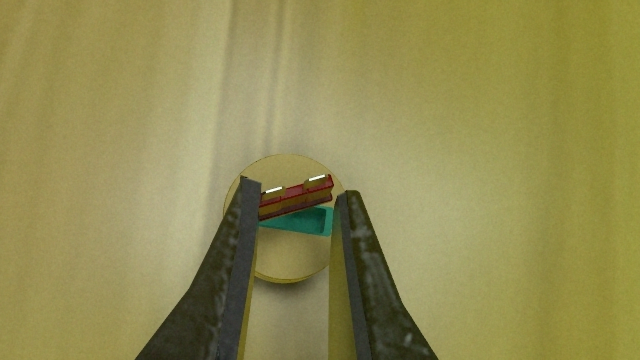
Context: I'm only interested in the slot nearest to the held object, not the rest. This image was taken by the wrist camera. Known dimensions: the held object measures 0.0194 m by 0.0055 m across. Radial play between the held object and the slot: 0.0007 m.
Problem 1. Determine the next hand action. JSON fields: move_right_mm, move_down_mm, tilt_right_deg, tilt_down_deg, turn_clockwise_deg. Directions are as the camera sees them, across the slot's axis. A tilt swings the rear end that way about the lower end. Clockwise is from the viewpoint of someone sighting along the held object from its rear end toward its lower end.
{"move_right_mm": 0.5, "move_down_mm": 0.0, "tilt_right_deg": 0, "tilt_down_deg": 2, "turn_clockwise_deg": 25}
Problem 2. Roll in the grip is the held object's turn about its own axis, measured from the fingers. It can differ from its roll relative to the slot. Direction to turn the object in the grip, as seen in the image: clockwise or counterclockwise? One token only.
clockwise
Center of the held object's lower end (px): [290, 201]
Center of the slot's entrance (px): [287, 215]
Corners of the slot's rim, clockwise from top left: [251, 197], [326, 208], [323, 233], [247, 222]
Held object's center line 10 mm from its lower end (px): [292, 193]
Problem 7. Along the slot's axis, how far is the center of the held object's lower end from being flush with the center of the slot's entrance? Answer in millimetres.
Unclear from nearly end-on: about 13 to 31 mm. A look from the side would settle it.
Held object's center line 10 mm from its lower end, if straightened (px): [293, 194]
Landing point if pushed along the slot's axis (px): [285, 215]
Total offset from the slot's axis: 0.5 mm
